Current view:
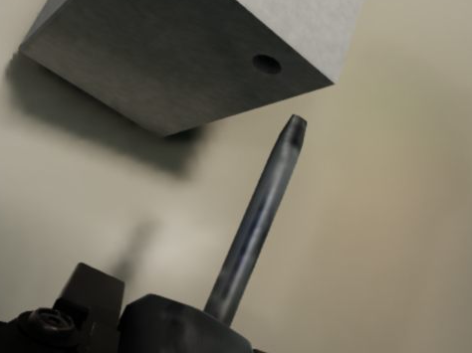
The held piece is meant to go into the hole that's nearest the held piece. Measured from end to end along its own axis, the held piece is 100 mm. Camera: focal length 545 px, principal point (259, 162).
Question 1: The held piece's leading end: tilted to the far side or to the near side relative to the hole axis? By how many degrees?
0 deg

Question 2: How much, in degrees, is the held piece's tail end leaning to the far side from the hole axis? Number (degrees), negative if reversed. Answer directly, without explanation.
0

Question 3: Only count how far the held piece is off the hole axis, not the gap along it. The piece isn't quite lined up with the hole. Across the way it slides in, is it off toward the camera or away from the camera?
toward

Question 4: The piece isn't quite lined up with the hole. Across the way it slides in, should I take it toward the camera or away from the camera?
away

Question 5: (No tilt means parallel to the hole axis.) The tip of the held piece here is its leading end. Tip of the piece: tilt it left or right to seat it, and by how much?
Left by 4°

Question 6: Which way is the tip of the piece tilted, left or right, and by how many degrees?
Right, 4 degrees
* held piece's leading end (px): (300, 118)
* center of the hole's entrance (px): (266, 64)
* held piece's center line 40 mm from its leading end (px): (213, 321)
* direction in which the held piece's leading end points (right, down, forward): [0.38, -0.85, 0.38]
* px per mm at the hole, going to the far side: 2.7
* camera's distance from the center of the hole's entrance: 11.2 cm
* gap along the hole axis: 11.2 mm
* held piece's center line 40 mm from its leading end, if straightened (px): (228, 327)
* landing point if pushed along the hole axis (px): (316, 70)
